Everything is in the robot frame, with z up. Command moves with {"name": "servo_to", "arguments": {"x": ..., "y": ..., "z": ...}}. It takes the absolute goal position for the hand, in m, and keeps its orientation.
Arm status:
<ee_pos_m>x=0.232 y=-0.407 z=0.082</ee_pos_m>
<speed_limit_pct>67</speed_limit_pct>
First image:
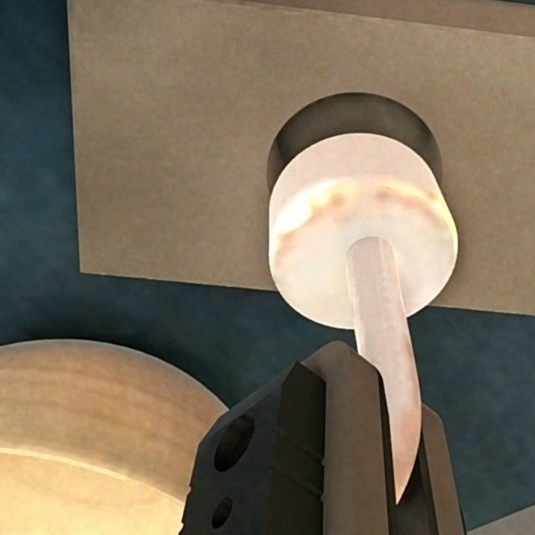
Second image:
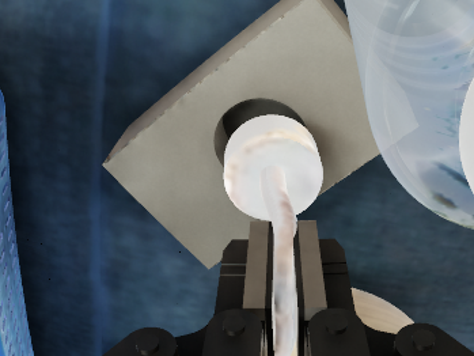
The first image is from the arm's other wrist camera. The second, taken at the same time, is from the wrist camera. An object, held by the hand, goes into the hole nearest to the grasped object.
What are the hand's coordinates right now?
x=0.232 y=-0.407 z=0.082
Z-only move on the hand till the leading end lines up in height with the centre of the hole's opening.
{"name": "servo_to", "arguments": {"x": 0.232, "y": -0.407, "z": 0.080}}
